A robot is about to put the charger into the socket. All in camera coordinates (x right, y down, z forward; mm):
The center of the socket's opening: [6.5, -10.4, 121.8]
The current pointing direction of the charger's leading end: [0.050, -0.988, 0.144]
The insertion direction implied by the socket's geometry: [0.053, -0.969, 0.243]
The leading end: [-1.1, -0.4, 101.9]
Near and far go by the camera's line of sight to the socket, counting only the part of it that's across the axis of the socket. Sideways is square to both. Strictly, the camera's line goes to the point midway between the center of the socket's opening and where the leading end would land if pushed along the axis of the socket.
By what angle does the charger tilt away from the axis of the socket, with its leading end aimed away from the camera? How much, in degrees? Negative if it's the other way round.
-6

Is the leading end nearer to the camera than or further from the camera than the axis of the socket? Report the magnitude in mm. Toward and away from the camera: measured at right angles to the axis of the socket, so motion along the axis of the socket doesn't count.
nearer, 17.0 mm

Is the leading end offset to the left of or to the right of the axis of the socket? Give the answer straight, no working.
left
